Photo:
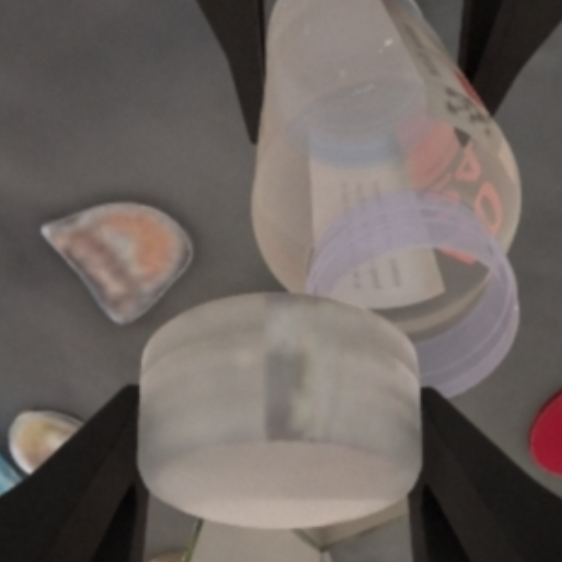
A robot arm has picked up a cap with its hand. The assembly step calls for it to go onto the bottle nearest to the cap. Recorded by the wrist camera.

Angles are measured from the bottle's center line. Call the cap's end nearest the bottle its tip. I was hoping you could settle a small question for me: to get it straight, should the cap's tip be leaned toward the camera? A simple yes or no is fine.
No
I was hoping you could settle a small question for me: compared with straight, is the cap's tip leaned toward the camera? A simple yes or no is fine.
Yes
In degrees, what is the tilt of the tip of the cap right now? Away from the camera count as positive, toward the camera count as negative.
-18°
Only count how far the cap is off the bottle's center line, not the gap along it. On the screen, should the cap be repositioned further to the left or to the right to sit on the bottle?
It should be repositioned further to the right.
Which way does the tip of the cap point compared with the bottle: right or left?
Right
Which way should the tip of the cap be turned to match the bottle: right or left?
Left
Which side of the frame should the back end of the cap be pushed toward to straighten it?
Right
